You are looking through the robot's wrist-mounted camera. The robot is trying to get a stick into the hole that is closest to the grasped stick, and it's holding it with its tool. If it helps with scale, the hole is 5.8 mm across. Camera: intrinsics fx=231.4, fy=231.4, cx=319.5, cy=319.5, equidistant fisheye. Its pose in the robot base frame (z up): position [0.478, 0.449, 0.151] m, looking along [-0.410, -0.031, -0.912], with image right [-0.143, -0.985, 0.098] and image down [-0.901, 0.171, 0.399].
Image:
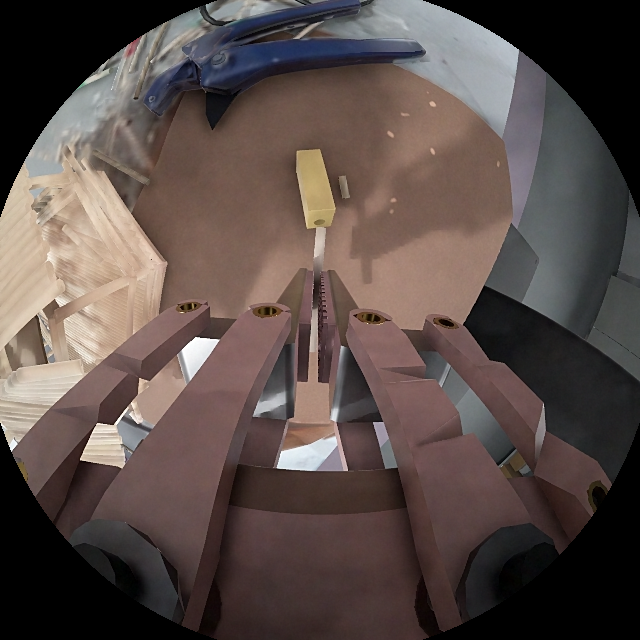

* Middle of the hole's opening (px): (319, 222)
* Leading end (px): (321, 228)
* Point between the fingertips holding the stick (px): (316, 291)
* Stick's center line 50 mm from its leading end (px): (313, 327)
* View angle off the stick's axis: 75°
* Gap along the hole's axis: 0.0035 m
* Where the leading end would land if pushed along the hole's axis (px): (319, 222)
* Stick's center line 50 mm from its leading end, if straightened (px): (340, 327)
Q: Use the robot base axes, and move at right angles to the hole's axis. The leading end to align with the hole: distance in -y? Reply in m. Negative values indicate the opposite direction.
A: -0.0002
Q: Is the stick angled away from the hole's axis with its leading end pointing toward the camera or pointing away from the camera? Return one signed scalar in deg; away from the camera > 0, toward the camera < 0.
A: -11
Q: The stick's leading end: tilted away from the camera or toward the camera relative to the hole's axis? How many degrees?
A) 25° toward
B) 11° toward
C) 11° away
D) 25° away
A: B
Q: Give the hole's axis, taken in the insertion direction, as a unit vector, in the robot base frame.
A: [0.88, 0.00, -0.48]
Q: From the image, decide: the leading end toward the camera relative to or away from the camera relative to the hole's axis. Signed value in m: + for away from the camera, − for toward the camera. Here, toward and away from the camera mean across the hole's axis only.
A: 0.0001
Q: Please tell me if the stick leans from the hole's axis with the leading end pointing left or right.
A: Right
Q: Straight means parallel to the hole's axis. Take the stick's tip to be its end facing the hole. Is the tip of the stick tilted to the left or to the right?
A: The tip is tilted to the right.
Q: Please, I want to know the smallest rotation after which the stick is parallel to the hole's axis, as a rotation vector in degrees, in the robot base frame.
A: [7, 13, 12]
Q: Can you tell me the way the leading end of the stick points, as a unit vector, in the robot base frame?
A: [0.93, -0.24, -0.26]
